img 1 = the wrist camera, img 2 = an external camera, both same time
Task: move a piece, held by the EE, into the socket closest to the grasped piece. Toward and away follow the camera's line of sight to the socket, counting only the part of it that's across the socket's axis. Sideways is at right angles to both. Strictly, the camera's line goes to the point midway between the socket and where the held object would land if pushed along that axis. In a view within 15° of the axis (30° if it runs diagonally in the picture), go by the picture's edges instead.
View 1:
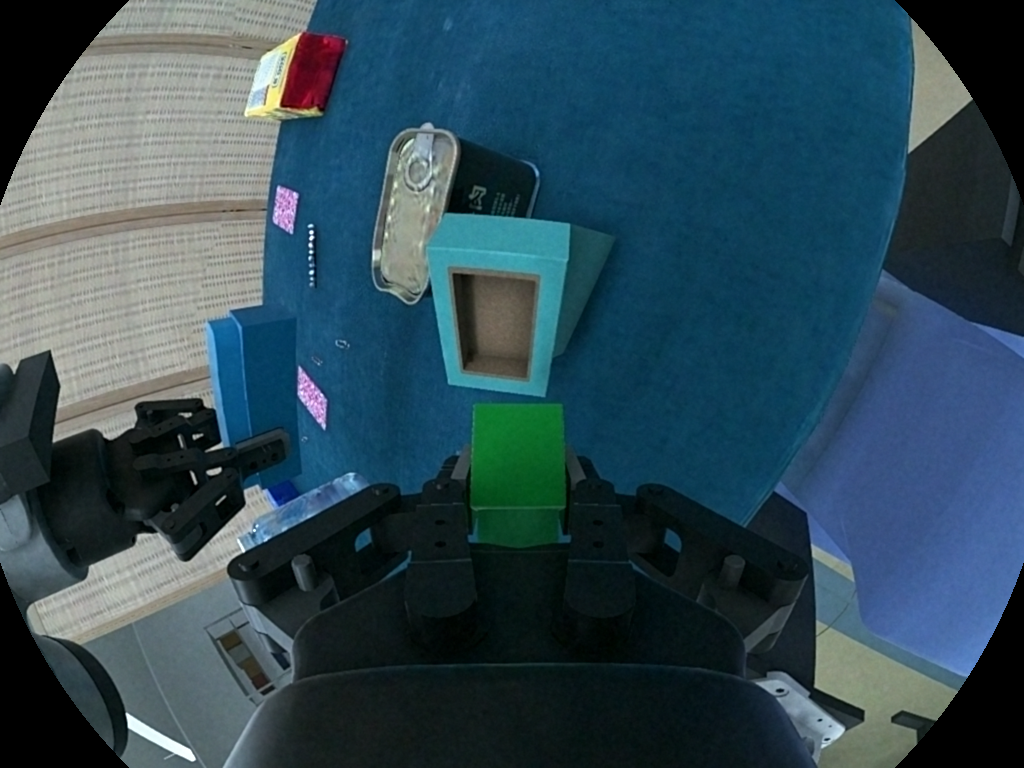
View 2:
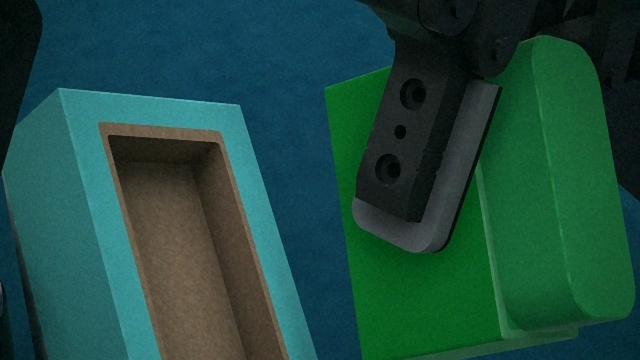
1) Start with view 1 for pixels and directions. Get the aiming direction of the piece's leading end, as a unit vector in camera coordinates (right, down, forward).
[0.01, -0.92, 0.38]

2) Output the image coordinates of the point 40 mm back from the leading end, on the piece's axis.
(517, 523)

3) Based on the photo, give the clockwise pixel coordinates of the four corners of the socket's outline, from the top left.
(451, 272), (535, 280), (526, 378), (463, 370)

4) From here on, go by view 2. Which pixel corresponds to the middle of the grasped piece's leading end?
(384, 227)

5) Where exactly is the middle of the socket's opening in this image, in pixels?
(199, 261)

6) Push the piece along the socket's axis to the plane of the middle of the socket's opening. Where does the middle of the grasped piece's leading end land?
(267, 303)

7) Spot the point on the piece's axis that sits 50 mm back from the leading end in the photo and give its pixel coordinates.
(579, 177)

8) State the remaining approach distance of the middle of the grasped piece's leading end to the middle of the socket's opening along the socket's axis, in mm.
43 mm

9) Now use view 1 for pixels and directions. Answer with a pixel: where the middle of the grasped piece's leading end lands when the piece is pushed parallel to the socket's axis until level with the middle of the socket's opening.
(529, 351)

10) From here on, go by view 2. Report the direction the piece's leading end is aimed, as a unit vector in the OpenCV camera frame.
[-0.77, 0.22, 0.59]

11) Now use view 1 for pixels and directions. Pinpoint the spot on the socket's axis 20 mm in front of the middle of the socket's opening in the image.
(486, 364)

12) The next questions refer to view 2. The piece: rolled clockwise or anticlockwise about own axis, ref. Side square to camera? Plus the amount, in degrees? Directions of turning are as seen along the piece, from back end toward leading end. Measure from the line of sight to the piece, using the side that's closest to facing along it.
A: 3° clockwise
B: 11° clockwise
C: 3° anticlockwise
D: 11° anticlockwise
B

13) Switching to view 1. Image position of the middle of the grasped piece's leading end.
(517, 427)

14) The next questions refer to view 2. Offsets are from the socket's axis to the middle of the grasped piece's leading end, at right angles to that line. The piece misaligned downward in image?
Yes

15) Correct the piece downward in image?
No

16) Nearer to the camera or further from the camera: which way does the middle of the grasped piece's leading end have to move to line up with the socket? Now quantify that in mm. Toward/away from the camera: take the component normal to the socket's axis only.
nearer, 11 mm

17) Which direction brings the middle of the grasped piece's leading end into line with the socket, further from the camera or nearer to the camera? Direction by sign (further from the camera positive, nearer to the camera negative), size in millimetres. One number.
-11

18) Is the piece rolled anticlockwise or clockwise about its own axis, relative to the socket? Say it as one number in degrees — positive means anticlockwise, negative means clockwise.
1

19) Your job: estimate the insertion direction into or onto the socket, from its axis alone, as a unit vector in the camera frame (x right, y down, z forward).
[-0.63, 0.45, 0.63]

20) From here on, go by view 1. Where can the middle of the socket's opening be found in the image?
(493, 331)

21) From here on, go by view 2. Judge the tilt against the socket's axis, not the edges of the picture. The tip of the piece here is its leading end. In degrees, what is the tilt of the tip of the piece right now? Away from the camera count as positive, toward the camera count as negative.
-2°

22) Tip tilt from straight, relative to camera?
2° toward the camera.

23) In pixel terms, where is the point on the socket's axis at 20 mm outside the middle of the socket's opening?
(251, 225)
